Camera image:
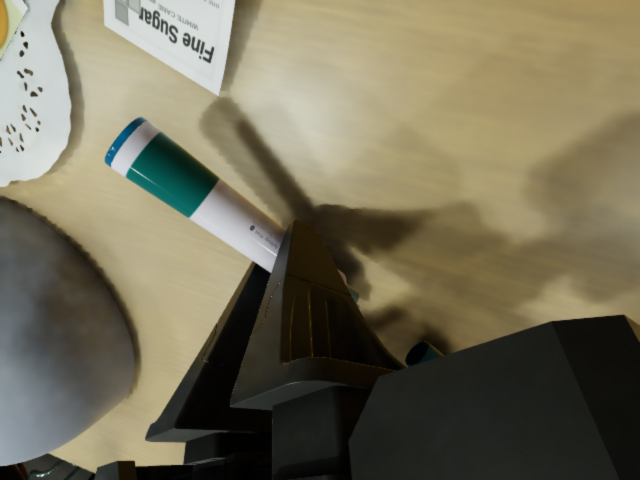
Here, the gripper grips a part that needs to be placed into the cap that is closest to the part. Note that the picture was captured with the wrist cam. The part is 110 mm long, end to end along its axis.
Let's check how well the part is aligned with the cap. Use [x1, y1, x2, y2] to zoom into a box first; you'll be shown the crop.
[350, 300, 450, 400]
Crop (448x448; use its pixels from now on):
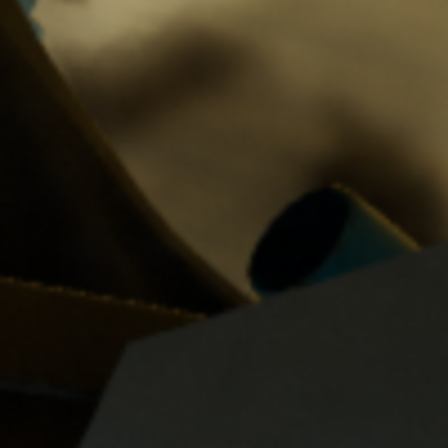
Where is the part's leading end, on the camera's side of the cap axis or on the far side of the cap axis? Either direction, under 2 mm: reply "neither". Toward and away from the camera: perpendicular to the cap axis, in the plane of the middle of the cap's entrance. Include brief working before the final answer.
Leading end at [38, 44], cap at [299, 240]
Gap along the axis ≈ 30.0 mm
Pushed straight in, it lands at [254, 248]
Its miss has a component of 27.6 px away from the camera
Scale that way ≈ 5.07 px/mm
Offset = 27.6 / 5.07 = 5.4 mm
Answer: Far side
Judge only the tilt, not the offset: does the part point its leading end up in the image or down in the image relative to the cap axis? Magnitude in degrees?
Up, 6 degrees
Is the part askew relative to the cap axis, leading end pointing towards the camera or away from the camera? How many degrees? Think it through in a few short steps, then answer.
If it were straight, the part would be seen about 73° from end-on
It's seen about 59° from end-on
Its tail end leans 73 - 59 = 14° towards the camera, so its leading end points away from the camera
Answer: Away, 14 degrees
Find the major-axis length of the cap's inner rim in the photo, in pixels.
128 px
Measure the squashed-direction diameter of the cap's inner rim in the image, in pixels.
64 px
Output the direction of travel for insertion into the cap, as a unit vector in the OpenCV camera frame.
[0.72, 0.69, 0.10]
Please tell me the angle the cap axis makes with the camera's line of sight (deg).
62 degrees
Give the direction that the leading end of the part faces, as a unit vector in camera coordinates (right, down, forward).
[0.74, 0.58, 0.34]
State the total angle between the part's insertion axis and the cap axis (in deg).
15 degrees
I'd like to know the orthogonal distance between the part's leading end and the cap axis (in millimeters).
6.5 mm
